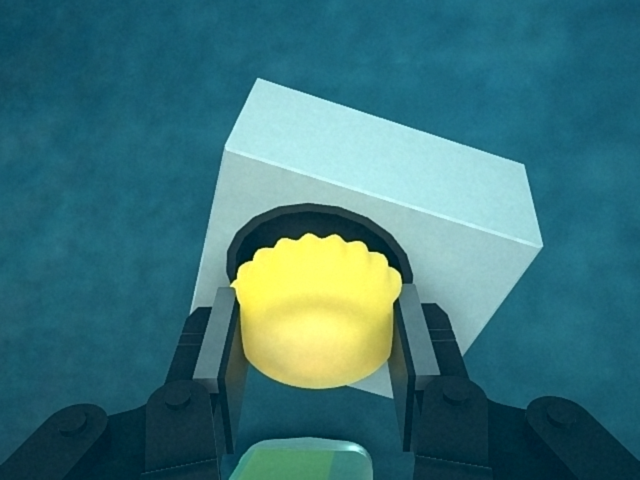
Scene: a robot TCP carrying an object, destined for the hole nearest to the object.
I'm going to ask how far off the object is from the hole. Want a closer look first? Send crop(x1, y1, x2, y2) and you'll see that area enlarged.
crop(120, 120, 420, 420)
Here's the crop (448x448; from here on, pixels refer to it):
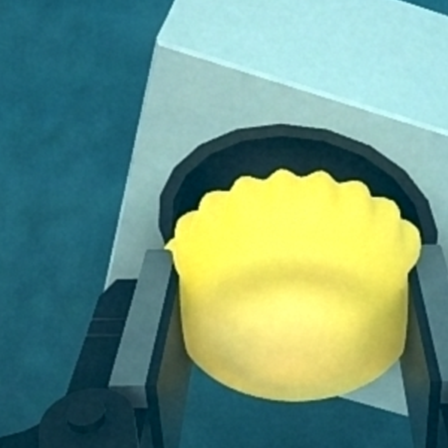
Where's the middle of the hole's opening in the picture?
[295, 237]
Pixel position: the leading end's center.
[295, 258]
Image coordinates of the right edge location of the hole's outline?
[420, 261]
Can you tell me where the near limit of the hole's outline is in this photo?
[314, 138]
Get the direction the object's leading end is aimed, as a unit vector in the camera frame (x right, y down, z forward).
[0.00, -0.64, 0.76]
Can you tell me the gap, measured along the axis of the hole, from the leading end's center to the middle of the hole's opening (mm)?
7.6 mm
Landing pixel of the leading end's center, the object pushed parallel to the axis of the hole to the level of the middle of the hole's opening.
[300, 230]
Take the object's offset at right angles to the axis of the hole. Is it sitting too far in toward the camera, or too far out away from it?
Too far in toward the camera
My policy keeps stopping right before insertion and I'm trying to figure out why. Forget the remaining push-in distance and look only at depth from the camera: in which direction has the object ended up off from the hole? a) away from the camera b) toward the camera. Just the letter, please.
b
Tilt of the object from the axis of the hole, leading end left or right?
left
